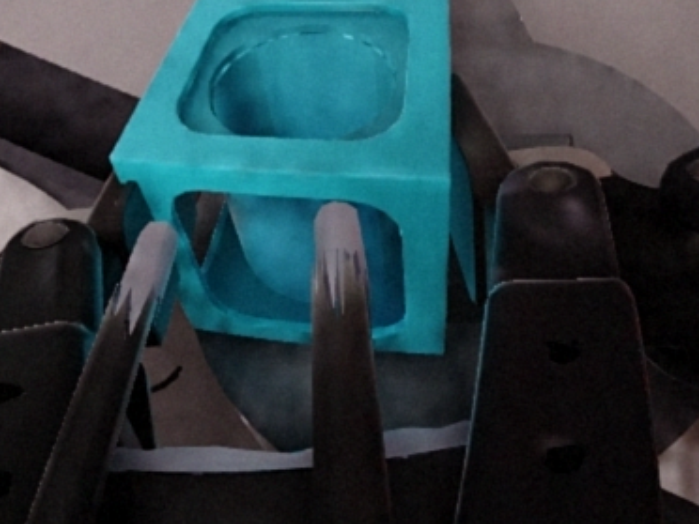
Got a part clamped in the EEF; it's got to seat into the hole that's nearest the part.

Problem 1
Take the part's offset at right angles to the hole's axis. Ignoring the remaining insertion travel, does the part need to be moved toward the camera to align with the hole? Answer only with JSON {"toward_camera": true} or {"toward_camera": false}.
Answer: {"toward_camera": false}
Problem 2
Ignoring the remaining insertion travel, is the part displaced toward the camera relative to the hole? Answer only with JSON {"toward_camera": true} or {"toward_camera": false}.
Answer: {"toward_camera": true}
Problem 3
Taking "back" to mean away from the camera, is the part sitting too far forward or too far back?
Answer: too far forward
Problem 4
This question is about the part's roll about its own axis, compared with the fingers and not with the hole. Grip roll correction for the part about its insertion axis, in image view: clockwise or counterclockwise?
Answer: counterclockwise
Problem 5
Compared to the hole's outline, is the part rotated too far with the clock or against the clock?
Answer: with
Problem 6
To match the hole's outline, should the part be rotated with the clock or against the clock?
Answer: against
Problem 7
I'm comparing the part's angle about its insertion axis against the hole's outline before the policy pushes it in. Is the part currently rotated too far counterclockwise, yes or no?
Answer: No.
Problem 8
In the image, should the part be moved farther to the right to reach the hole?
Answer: Yes
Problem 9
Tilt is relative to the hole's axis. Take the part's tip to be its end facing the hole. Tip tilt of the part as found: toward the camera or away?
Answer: As found, the tip is tilted 4° toward the camera.
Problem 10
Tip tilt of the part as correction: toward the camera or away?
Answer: As correction, the tip should be tilted 4° away from the camera.
